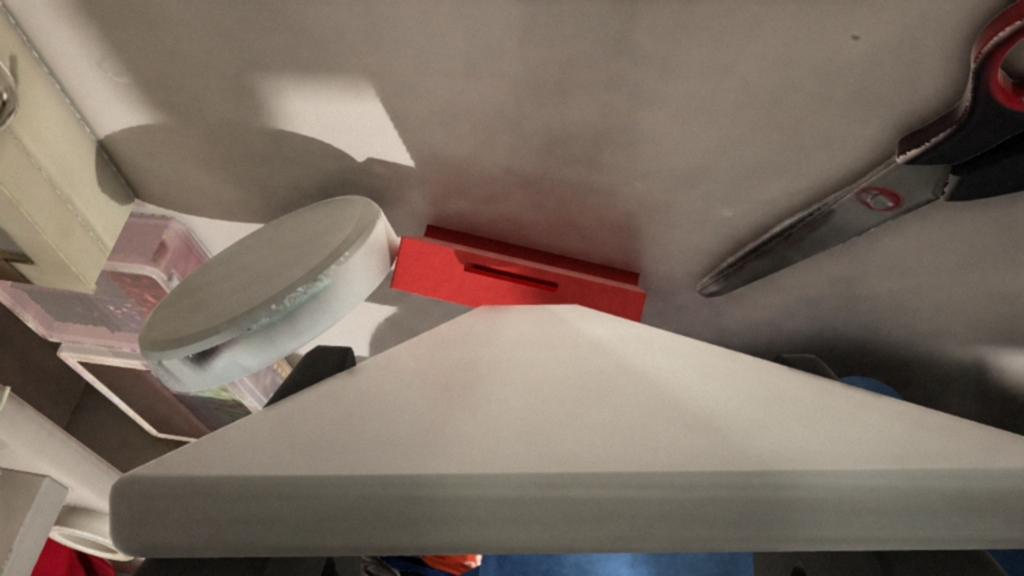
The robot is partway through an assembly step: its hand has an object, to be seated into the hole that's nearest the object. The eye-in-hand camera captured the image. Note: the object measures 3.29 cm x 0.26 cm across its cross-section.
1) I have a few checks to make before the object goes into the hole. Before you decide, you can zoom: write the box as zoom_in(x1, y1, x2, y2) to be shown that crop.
zoom_in(370, 180, 610, 420)
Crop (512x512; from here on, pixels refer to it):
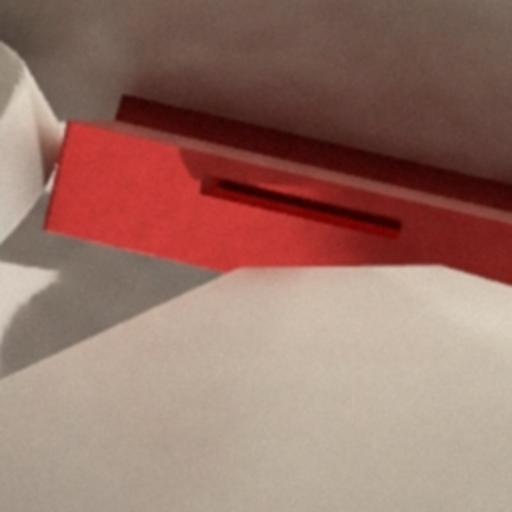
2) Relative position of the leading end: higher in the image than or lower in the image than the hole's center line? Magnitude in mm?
10.1 mm lower
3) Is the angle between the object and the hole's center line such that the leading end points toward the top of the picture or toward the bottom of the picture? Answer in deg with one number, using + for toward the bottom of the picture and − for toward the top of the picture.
3
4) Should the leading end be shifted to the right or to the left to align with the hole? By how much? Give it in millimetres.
7.1 mm left
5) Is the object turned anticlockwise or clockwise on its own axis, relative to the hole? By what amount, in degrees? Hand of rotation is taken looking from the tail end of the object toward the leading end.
14 degrees anticlockwise
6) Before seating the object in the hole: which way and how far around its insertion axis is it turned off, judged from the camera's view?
counterclockwise 14°
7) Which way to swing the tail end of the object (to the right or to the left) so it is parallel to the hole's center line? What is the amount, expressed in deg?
3 degrees left
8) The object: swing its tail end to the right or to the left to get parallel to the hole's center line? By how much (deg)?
3 degrees left
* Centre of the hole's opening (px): (300, 207)
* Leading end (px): (340, 274)
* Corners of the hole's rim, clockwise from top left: (202, 173), (403, 220), (398, 240), (198, 194)
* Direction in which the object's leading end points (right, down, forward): [0.01, 0.00, 1.00]
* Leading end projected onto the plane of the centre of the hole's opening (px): (343, 269)
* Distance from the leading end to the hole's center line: 12.4 mm
